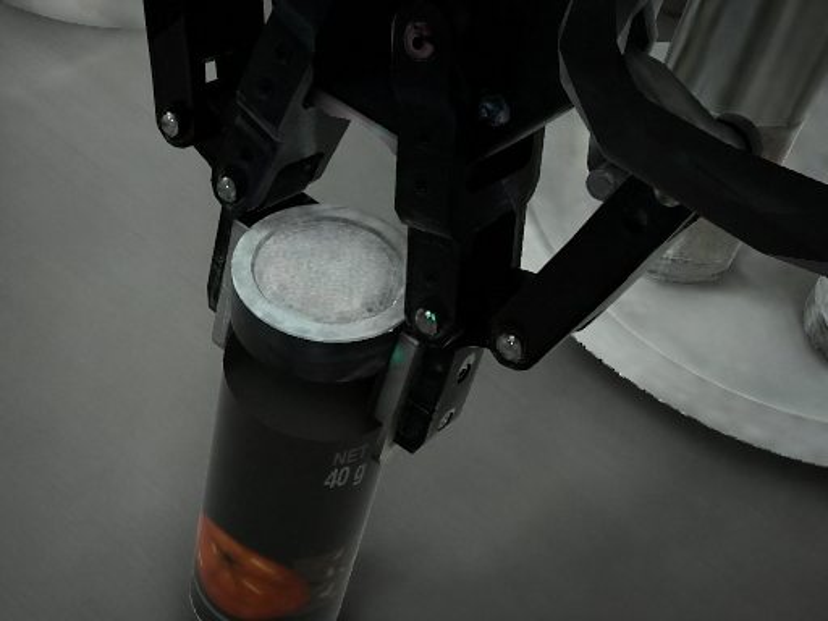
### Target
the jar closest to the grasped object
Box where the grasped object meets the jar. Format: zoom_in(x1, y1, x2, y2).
zoom_in(140, 160, 480, 500)
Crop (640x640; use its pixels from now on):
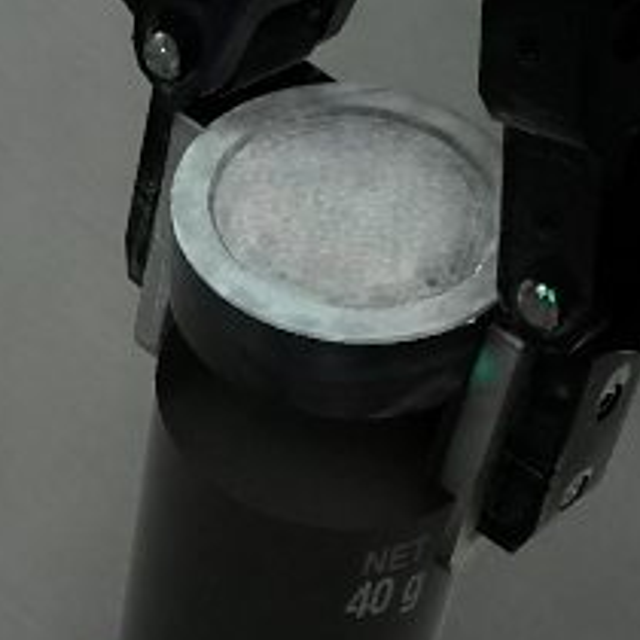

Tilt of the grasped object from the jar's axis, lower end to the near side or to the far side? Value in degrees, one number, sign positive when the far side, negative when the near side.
1

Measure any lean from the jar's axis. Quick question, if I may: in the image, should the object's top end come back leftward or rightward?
It should come back 5° rightward.

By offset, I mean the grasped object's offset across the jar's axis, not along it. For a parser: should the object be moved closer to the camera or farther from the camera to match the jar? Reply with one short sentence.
It should be moved closer to the camera.

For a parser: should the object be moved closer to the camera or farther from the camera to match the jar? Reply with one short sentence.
It should be moved closer to the camera.

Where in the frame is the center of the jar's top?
[331, 391]

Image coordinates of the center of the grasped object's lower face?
[347, 284]

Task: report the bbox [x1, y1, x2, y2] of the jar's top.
[156, 267, 501, 527]

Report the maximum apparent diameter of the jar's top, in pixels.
351

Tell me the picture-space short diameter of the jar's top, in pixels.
257

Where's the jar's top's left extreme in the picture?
[157, 352]

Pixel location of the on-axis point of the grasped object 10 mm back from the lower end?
[354, 221]

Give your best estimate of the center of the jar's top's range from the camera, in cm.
27.9 cm

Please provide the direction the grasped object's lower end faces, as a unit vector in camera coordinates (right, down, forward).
[-0.12, 0.70, 0.71]

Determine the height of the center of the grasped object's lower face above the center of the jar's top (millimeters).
11.3

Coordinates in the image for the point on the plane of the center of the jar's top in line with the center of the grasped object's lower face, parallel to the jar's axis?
[332, 351]

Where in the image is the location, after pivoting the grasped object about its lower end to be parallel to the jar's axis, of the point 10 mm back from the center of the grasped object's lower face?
[361, 221]
